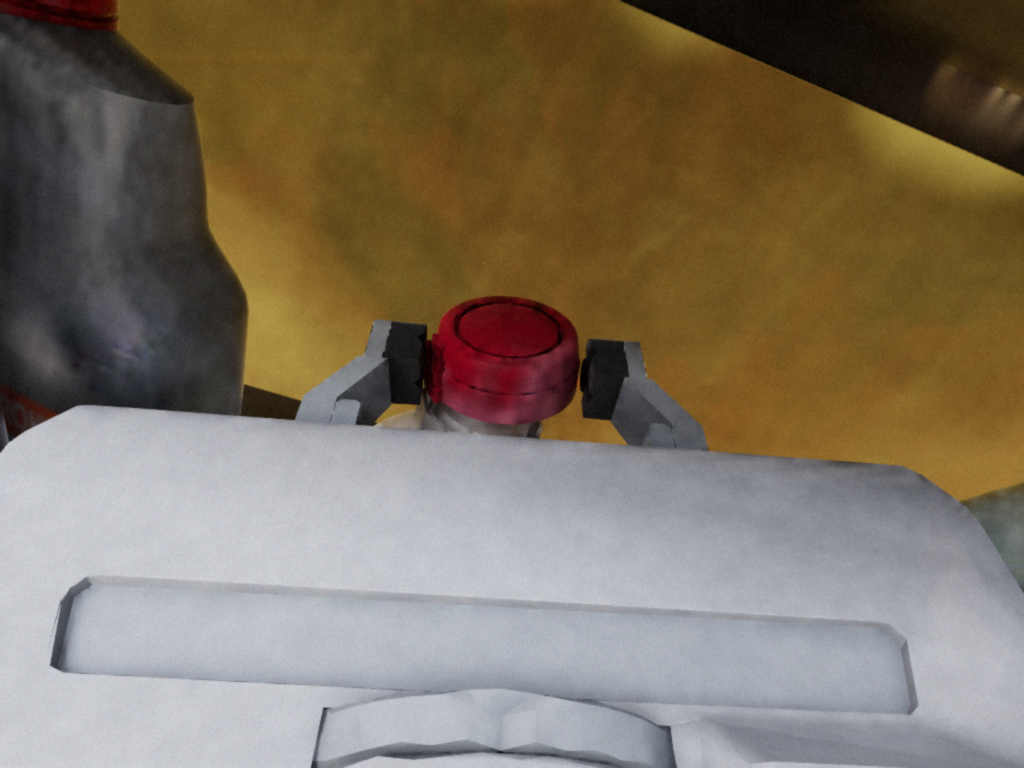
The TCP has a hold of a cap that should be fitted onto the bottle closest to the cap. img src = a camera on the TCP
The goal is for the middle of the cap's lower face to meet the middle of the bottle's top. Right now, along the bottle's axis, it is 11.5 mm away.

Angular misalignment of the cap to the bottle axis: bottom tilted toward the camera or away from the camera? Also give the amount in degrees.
away, 6.9 degrees
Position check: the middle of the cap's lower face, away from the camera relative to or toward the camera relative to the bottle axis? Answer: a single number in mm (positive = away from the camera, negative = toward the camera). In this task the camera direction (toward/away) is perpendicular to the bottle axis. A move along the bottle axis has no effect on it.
-1.6
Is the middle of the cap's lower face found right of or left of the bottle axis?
right
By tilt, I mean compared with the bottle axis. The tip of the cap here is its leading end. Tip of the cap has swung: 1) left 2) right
2
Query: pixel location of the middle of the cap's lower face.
(500, 379)
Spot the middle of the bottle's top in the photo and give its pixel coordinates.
(485, 405)
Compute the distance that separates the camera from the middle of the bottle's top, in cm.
19.0 cm
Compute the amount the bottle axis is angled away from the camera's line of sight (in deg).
57.6 degrees
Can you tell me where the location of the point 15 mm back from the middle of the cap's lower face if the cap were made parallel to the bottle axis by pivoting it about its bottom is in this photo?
(517, 338)
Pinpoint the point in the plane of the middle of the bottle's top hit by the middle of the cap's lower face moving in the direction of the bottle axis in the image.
(488, 409)
